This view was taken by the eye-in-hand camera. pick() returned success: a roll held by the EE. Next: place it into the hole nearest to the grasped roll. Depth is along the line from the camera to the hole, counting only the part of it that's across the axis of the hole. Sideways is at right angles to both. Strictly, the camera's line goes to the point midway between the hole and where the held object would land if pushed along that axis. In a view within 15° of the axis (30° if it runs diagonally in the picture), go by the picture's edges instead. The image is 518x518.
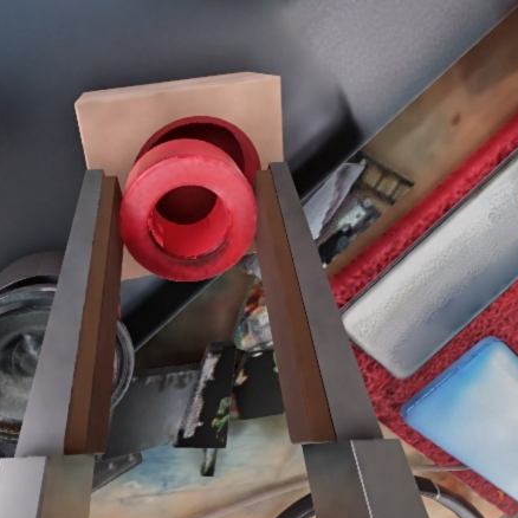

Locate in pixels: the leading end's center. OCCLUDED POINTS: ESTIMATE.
(185, 195)
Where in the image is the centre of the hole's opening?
(198, 182)
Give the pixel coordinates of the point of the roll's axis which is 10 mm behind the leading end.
(188, 212)
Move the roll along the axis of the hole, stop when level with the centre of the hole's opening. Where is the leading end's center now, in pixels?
(180, 185)
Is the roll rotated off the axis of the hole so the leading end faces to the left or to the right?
right
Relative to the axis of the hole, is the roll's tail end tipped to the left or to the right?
left
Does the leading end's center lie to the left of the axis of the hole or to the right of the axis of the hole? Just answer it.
left
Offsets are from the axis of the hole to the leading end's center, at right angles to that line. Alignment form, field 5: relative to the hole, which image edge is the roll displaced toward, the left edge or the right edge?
Left edge
